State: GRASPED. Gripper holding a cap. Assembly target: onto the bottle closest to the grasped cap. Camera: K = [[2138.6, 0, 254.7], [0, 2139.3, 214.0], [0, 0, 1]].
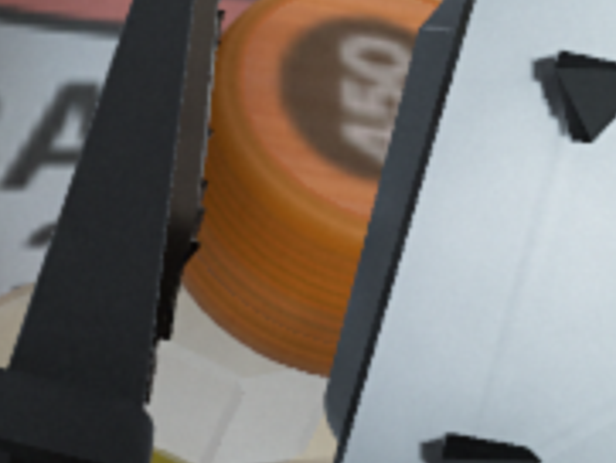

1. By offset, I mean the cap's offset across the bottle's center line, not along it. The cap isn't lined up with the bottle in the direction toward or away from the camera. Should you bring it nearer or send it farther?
Nearer
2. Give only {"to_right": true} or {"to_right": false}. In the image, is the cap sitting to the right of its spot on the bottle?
{"to_right": true}
